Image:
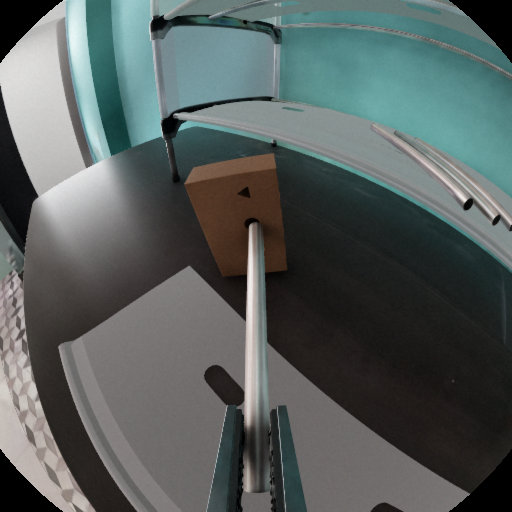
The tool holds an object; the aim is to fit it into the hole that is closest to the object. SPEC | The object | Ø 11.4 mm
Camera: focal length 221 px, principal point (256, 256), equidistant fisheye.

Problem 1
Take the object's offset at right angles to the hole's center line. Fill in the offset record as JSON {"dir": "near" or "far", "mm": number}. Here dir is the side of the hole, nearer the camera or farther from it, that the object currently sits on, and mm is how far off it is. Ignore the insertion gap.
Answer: {"dir": "far", "mm": 2.8}
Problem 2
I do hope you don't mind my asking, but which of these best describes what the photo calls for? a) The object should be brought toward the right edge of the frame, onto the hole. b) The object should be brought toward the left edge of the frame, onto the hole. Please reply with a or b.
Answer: b
